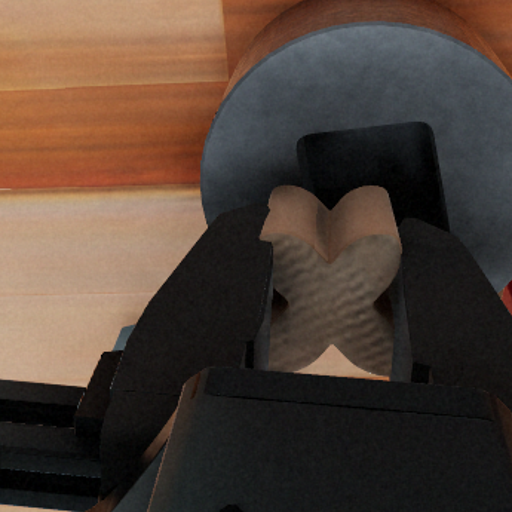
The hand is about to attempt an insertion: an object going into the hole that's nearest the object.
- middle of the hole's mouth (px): (373,191)
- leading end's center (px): (332,245)
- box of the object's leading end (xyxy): [269, 182, 394, 307]
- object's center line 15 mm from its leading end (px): (332,279)
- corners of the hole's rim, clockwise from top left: (293,136), (433,116), (452,243), (317,261)
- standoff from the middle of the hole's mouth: 3.2 mm
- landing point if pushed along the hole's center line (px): (332,236)
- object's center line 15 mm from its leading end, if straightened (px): (331,294)

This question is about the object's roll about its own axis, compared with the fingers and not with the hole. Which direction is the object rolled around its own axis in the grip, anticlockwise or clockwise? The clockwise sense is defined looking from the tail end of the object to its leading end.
anticlockwise

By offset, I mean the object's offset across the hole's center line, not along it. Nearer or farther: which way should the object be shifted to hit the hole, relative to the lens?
Nearer

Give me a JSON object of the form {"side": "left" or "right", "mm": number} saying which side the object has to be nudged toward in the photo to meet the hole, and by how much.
{"side": "right", "mm": 9.1}

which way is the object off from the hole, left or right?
left

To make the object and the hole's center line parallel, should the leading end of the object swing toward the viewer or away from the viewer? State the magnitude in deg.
12 degrees toward

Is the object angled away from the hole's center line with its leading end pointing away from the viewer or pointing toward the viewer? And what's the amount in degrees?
12 degrees away

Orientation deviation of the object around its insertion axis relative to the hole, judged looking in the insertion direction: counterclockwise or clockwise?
clockwise

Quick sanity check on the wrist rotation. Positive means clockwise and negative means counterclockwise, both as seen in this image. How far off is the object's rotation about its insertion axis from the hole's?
8°

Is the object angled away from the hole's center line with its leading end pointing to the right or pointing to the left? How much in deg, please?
1 degree left

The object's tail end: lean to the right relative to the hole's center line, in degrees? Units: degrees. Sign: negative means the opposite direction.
1
